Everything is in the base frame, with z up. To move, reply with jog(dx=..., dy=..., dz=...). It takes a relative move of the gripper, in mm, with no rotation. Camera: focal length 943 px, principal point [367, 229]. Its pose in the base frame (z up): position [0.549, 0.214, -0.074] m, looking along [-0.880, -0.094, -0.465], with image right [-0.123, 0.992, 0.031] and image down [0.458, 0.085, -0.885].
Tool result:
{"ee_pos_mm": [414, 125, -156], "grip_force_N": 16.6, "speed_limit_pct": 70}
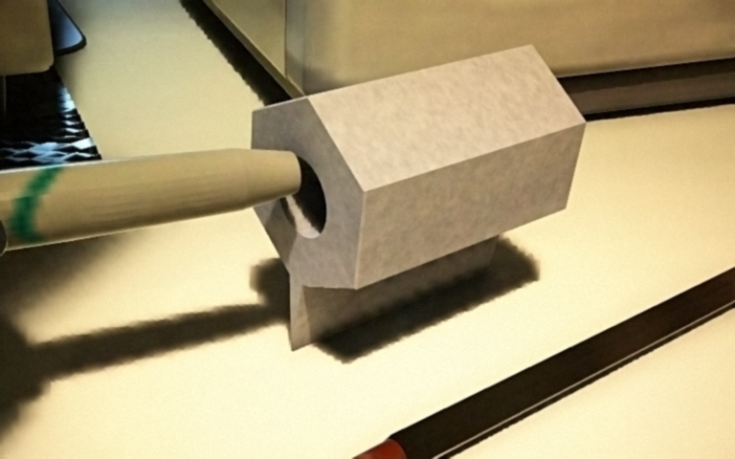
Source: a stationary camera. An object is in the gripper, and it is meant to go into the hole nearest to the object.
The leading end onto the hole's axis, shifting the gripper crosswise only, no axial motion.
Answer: jog(dx=-1, dy=-1, dz=-7)
